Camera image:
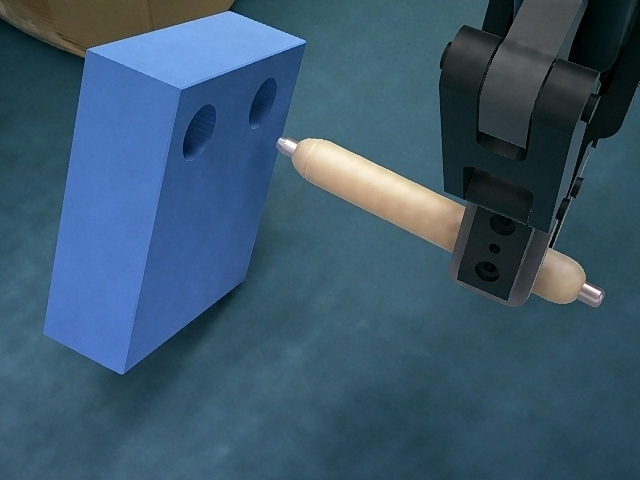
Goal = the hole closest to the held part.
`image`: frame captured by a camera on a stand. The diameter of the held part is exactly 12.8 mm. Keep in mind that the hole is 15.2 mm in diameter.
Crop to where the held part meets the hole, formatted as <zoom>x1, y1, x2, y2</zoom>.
<zoom>210, 50, 420, 260</zoom>
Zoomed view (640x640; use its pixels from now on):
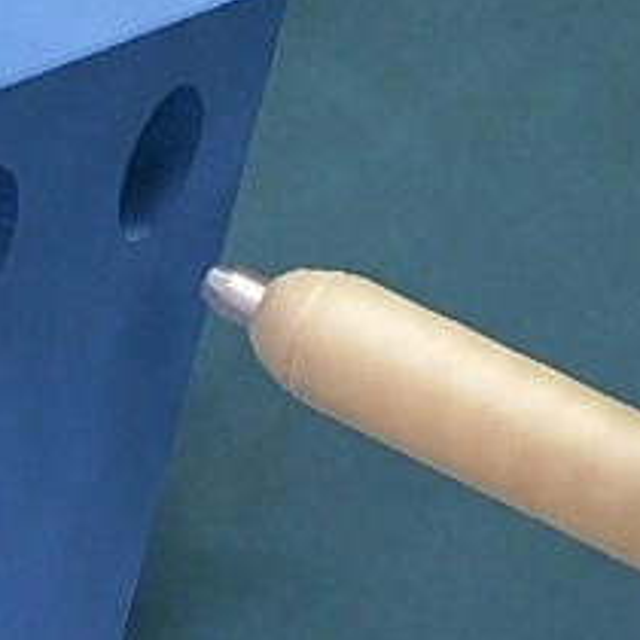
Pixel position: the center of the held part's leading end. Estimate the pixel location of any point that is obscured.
(208, 279)
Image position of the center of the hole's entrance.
(161, 162)
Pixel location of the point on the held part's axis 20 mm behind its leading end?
(395, 371)
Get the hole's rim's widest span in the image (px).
167
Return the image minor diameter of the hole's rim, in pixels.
61
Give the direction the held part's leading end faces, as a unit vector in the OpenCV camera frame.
[-0.87, -0.44, 0.21]
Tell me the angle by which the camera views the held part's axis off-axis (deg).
73
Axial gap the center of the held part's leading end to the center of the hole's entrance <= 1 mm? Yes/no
No
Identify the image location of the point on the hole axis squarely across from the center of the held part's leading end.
(223, 188)
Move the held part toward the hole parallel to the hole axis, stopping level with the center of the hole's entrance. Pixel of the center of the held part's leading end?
(147, 253)
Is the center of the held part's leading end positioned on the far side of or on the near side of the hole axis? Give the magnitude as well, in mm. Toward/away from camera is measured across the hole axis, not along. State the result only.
5.6 mm to the far side
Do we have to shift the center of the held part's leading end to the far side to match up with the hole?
No
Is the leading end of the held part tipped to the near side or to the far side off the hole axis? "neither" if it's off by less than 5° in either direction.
neither
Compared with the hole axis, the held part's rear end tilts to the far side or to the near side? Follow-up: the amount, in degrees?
3° to the far side
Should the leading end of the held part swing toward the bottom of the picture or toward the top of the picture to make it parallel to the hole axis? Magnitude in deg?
3° down
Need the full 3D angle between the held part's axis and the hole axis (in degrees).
4
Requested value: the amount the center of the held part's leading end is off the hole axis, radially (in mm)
10.0
